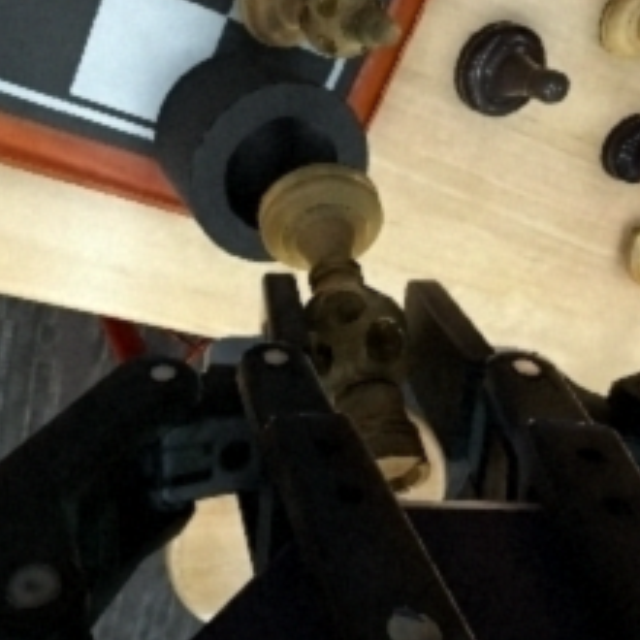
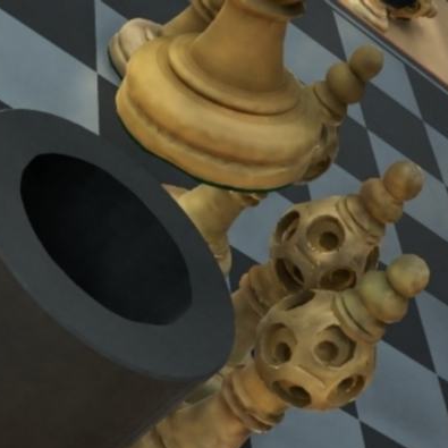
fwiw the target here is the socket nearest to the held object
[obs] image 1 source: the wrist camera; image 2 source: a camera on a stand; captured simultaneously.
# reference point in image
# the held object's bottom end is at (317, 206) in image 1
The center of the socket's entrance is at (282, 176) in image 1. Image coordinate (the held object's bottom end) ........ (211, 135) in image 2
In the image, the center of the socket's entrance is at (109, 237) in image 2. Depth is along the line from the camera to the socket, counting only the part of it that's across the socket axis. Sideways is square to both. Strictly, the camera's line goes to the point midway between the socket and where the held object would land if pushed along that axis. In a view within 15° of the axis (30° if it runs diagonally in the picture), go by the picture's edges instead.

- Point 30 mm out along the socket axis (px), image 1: (327, 215)
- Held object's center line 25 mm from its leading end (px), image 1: (336, 278)
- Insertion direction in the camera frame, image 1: [-0.29, -0.37, 0.89]
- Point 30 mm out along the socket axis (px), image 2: (232, 115)
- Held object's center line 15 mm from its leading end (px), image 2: (243, 50)
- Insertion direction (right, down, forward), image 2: [-0.64, 0.60, 0.48]
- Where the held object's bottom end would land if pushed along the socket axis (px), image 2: (110, 235)
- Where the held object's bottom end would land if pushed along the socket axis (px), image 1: (281, 175)
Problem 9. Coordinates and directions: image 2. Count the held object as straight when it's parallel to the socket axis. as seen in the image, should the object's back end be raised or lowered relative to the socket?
it should be lowered.
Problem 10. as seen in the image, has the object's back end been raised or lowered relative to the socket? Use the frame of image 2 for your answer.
it's been raised.
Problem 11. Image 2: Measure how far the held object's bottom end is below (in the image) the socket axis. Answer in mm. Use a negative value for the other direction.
-0.1
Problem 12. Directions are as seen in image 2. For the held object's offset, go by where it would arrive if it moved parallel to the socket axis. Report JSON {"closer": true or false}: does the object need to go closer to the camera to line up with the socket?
{"closer": true}
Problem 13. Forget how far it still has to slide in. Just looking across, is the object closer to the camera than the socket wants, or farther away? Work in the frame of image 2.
farther away
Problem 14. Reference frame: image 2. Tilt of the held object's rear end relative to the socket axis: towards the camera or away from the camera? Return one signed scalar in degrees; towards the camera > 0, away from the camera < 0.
7
